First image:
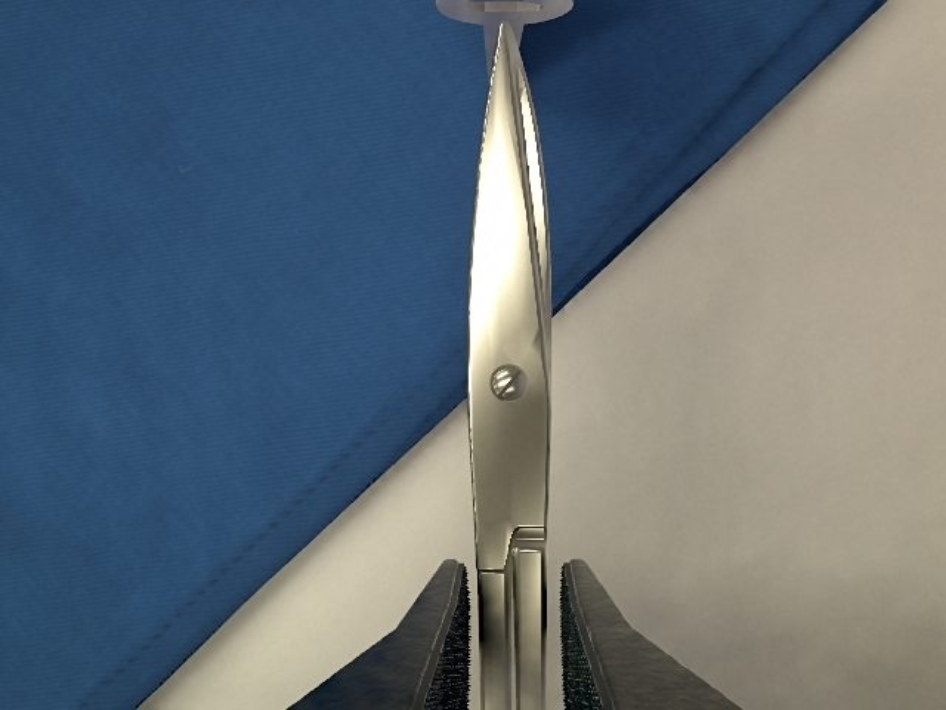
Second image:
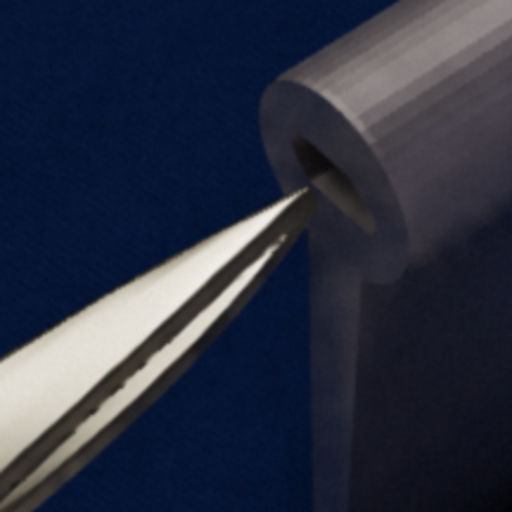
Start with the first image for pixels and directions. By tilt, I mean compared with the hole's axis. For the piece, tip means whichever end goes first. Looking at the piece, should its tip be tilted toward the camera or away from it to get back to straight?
away
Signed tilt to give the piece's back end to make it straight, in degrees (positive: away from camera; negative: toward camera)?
-8°
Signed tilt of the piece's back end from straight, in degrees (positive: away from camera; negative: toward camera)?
+8°
